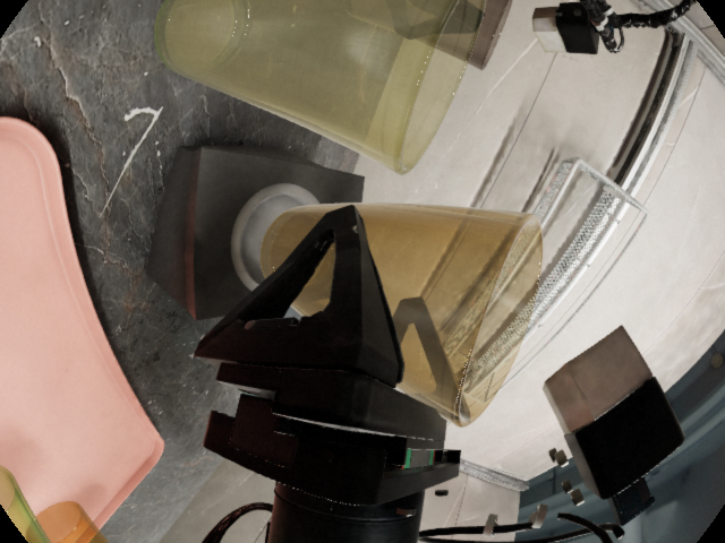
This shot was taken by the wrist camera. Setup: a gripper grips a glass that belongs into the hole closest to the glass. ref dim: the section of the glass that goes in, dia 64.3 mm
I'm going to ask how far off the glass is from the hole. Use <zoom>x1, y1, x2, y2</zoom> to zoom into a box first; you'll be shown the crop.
<zoom>150, 40, 540, 430</zoom>
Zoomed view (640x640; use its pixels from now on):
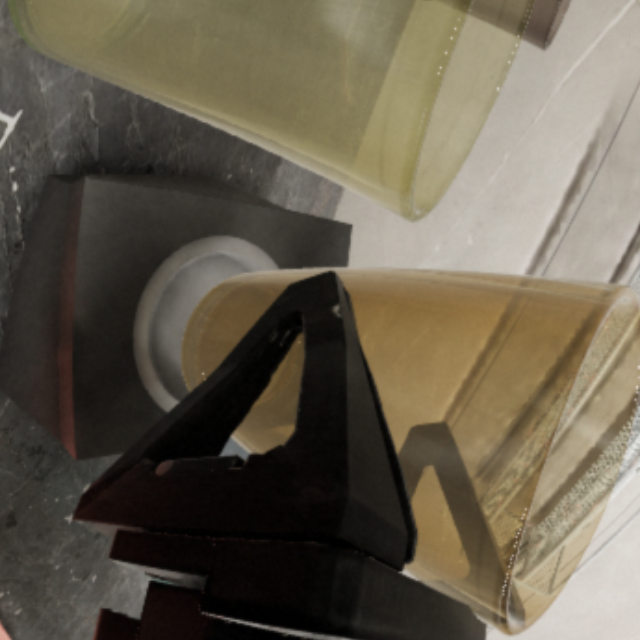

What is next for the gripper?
Tilt the glass's tail end 2 degrees up in the image, pivoting on its leading end. Move the glass 0.0035 m up in the image and 0.0103 m closer to the camera. Then push it straight in.
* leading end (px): [245, 347]
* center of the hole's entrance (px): [221, 332]
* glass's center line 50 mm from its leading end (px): [328, 377]
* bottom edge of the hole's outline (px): [201, 410]
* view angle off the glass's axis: 36 degrees
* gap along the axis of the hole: 0.0048 m
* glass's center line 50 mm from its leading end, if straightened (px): [332, 372]
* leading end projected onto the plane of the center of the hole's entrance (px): [238, 345]
